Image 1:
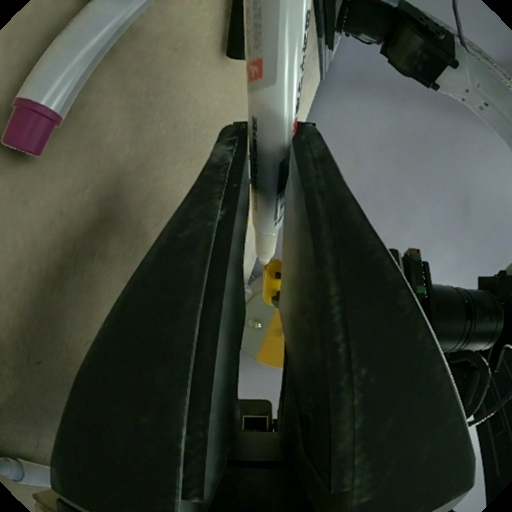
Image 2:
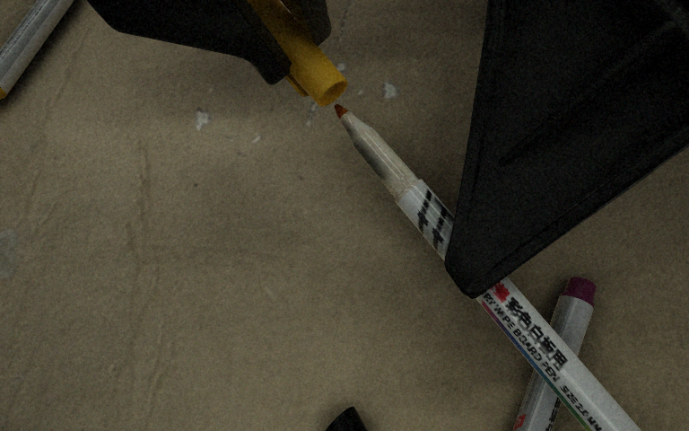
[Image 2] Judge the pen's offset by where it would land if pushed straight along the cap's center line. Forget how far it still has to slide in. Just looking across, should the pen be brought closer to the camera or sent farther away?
closer
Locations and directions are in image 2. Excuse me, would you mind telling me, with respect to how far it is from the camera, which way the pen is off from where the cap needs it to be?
Too far from the camera
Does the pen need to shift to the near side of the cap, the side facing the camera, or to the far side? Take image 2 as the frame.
near
